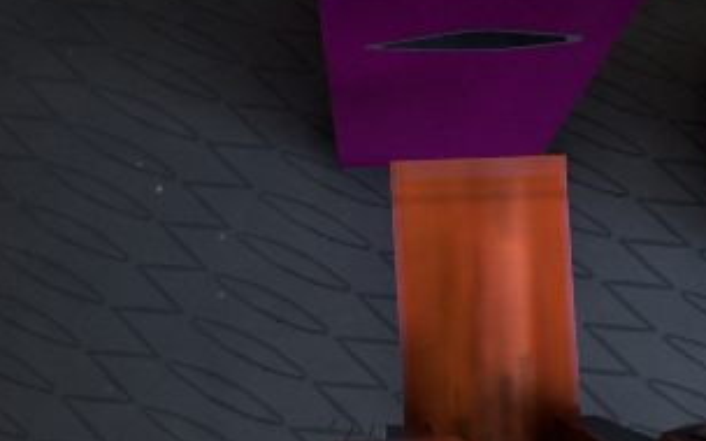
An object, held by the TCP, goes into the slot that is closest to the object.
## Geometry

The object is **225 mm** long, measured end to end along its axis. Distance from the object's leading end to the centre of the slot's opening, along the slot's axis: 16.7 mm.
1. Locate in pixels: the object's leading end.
(477, 157)
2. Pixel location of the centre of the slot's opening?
(473, 40)
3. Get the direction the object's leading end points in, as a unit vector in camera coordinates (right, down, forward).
[-0.05, -1.00, 0.06]
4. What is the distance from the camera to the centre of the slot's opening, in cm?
12.8 cm
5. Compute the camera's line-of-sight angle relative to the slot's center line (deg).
66
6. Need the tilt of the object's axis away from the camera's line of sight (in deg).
85
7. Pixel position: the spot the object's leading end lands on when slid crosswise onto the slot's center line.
(481, 148)
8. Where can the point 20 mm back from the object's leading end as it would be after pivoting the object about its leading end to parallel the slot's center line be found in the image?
(488, 291)
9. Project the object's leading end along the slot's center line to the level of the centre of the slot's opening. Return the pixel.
(469, 53)
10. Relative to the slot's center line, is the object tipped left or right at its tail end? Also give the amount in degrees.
1° left
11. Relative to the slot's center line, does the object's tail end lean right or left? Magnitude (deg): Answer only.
1° left
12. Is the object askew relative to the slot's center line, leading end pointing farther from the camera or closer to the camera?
closer
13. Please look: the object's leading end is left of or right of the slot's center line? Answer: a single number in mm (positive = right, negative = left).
-0.7
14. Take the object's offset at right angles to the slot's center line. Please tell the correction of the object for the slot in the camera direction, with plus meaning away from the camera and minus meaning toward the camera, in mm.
-4.6 mm
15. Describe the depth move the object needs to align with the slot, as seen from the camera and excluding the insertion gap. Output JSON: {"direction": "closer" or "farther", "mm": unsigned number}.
{"direction": "closer", "mm": 4.6}
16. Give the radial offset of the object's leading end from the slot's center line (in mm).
4.6
